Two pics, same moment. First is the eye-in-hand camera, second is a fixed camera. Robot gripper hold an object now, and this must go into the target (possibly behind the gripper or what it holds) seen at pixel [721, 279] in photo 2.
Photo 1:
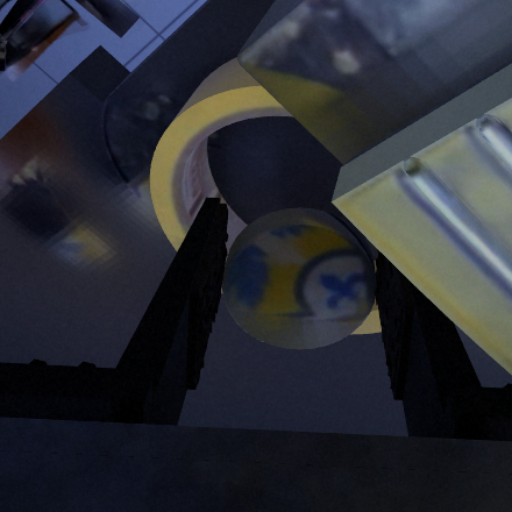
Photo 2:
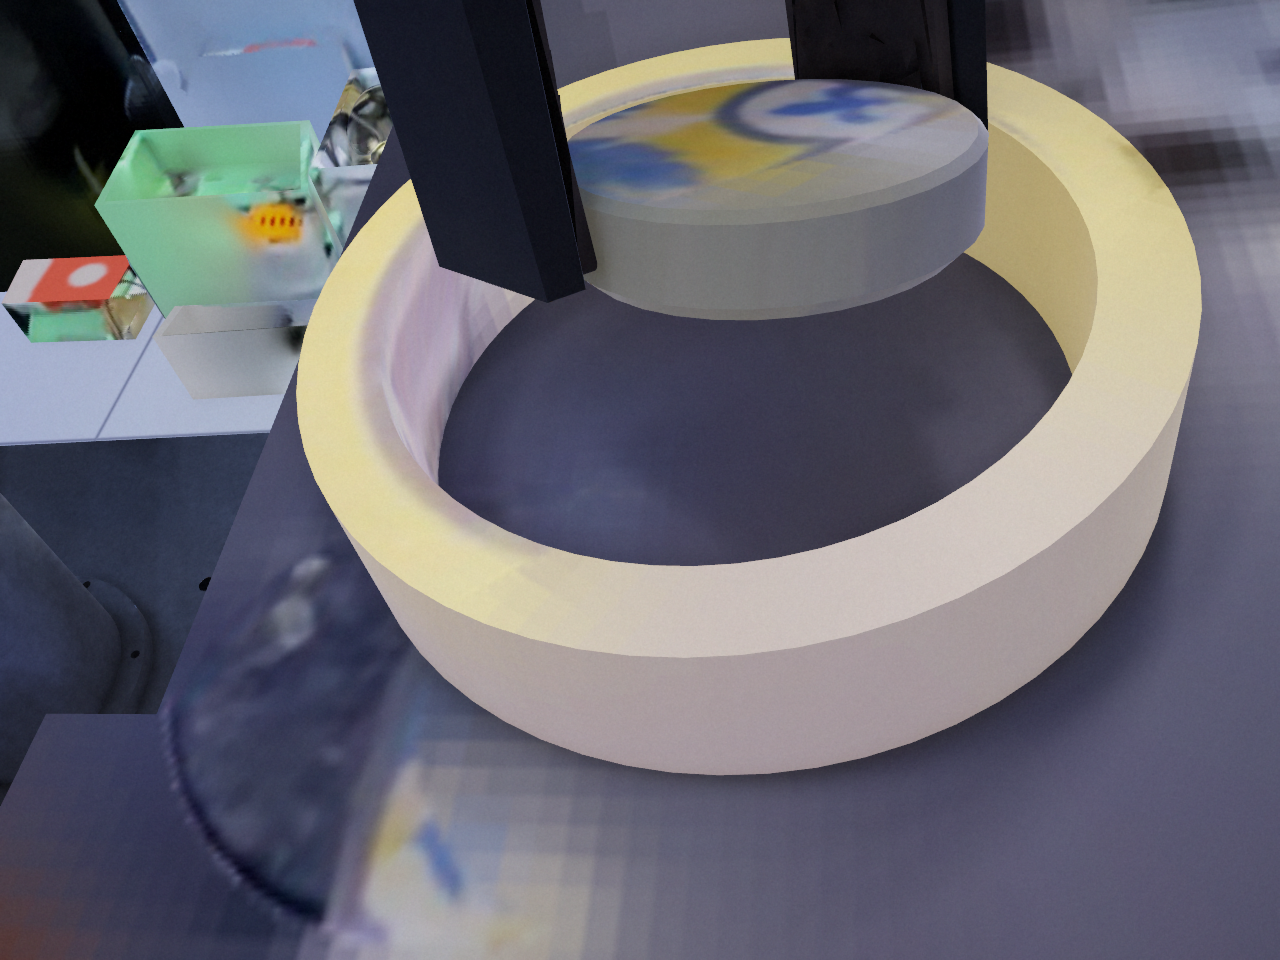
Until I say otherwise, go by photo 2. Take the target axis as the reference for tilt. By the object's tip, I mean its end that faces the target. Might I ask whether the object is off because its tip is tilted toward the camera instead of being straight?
Yes

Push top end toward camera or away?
toward

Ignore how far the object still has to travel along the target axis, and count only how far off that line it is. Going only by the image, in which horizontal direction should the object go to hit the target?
Leftward

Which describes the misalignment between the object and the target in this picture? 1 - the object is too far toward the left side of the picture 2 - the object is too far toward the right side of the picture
2

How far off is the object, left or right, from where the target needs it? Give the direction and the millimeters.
5.8 mm right

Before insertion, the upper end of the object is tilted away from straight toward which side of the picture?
Right

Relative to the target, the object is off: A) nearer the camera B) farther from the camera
A

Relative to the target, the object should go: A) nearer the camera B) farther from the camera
B
